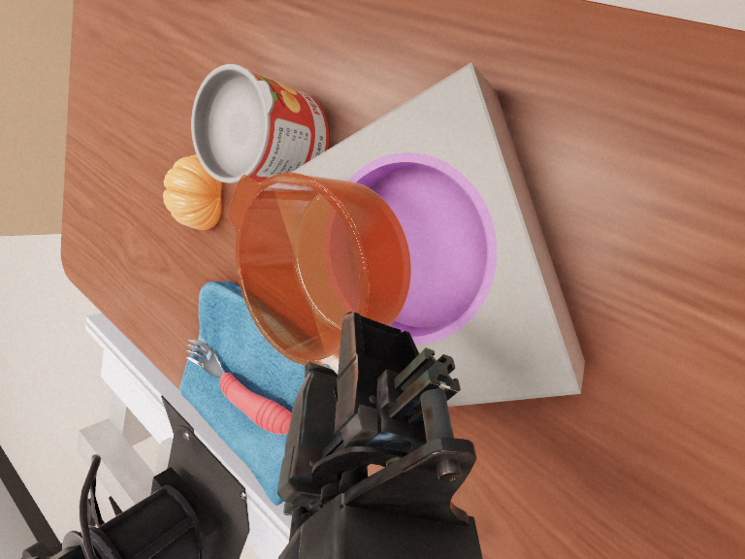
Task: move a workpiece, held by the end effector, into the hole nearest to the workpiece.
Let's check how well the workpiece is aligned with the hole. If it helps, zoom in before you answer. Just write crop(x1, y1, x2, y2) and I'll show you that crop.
crop(200, 60, 590, 450)
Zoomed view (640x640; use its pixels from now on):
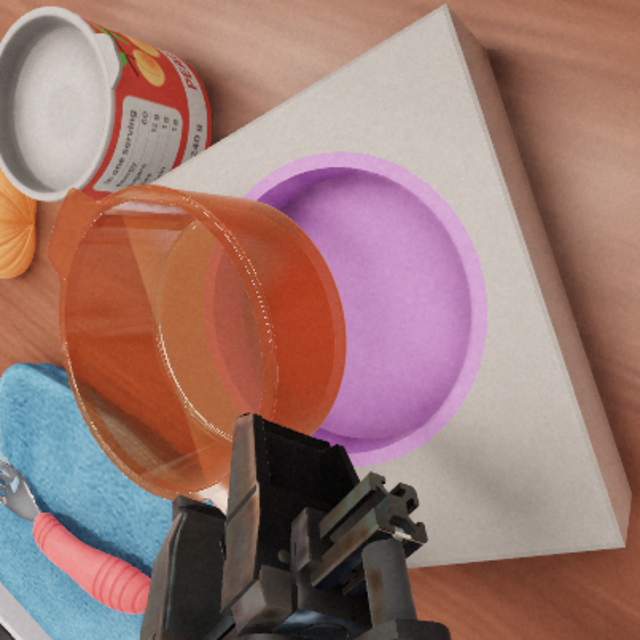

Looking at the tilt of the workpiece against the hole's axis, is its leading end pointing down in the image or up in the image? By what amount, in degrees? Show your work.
Leading end at [242, 330]
30 mm back along its center line: [171, 345]
If it were straight, that would be at [180, 341]
The difference has a component of 2.1 px down in the image
At about 3.57 px/mm, that's 2.1 / 3.57 = 0.6 mm
Its back end leans asin(0.6 / 30) = 1° that way, so its leading end points up in the image
=> Up, 1°

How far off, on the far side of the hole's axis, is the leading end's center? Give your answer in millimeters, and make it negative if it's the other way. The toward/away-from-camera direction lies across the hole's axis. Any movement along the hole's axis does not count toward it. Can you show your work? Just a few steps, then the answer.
Leading end at [242, 330], hole at [327, 315]
Gap along the axis ≈ 5.8 mm
Pushed straight in, it lands at [252, 328]
Its miss has a component of 76.4 px farther from the camera
Scale that way ≈ 2.71 px/mm
Offset = 76.4 / 2.71 = 28.2 mm
=> 28.2

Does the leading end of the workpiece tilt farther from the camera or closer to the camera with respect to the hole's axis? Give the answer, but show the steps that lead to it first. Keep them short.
If it were straight, the workpiece would be seen about 35° from end-on
It's seen about 43° from end-on
Its back end leans 43 - 35 = 8° farther from the camera, so its leading end points closer to the camera
=> Closer
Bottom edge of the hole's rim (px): [353, 453]
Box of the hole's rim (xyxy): [214, 167, 471, 453]
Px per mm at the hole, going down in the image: 3.3
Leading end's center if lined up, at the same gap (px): [318, 316]
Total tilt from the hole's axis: 8°
